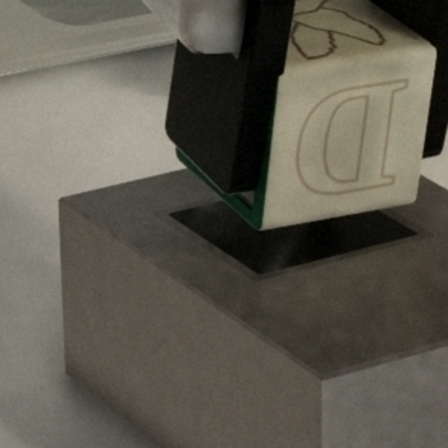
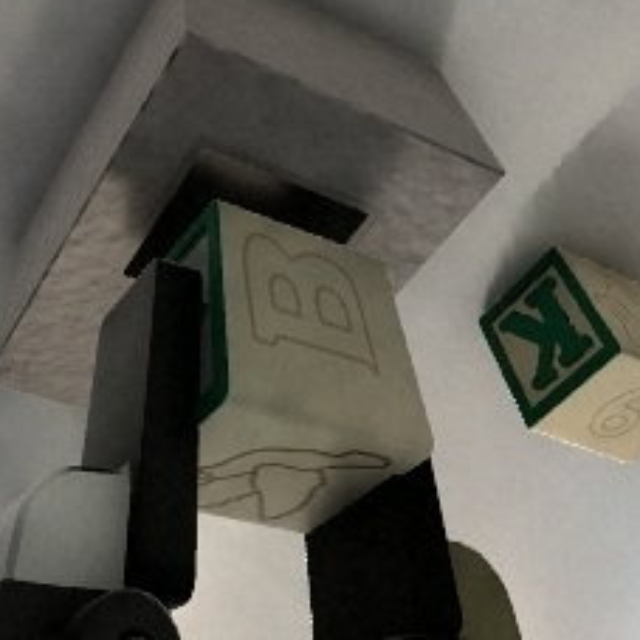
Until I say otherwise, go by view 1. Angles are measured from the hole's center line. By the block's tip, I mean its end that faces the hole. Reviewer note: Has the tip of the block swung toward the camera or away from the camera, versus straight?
The tip has swung 4° away from the camera.

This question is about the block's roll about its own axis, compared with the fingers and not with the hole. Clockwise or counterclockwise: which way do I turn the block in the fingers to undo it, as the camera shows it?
counterclockwise

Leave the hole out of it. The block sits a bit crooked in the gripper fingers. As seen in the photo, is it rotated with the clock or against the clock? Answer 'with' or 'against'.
with

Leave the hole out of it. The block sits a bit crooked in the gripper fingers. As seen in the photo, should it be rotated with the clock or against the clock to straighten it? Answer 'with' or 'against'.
against

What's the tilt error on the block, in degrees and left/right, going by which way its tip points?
6° left

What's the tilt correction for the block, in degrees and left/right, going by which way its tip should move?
6° right

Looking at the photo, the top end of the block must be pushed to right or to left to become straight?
left
